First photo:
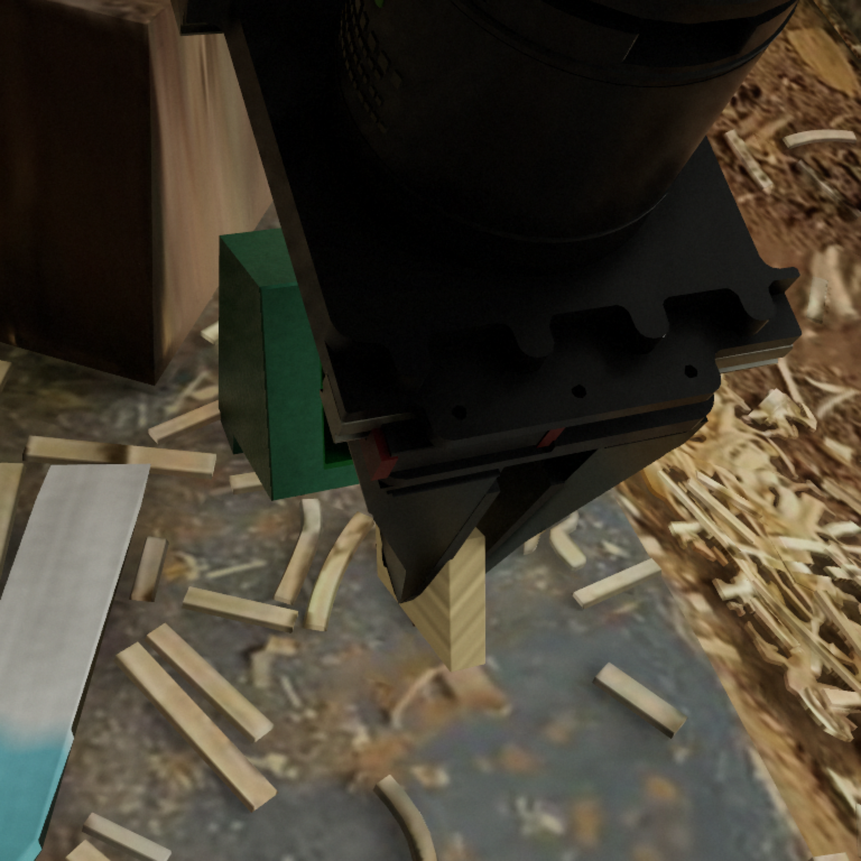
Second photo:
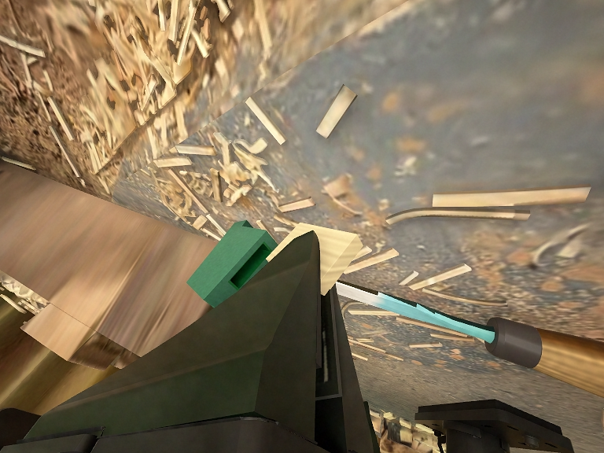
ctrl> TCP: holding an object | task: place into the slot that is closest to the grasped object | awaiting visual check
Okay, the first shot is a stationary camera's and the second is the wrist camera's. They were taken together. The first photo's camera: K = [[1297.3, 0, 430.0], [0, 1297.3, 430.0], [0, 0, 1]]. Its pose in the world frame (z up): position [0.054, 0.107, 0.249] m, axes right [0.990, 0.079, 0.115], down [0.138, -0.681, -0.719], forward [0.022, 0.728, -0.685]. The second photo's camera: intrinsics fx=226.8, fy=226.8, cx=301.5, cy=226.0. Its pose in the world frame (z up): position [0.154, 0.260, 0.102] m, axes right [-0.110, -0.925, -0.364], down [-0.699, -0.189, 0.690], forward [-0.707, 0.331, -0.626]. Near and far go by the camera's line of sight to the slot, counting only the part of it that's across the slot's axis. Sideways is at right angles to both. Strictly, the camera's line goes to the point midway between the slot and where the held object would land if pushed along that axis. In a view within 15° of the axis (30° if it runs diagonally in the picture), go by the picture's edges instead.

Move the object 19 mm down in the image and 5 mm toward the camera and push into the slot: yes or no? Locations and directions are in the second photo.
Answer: No. Swing the object's tail end 4° up in the image and 2° away from the camera, pivoting on its leading end. Then make that move, and slide it straight in.
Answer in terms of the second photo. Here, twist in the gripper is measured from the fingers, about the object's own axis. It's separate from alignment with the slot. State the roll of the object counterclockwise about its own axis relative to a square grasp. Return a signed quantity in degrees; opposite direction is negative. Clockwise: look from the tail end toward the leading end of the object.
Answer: 0
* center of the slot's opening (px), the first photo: [340, 404]
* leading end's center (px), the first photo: [391, 515]
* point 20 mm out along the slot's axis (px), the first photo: [369, 442]
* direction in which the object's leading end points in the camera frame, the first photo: [-0.38, -0.36, 0.86]
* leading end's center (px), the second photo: [287, 244]
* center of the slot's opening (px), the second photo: [251, 265]
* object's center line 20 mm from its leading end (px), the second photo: [307, 251]
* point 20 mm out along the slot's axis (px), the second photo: [268, 272]
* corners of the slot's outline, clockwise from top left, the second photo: [263, 243], [270, 251], [239, 288], [229, 280]
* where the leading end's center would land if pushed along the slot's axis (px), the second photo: [266, 239]
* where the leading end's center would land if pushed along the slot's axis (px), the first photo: [358, 470]
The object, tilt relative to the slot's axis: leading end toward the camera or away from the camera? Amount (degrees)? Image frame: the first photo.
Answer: 4° away
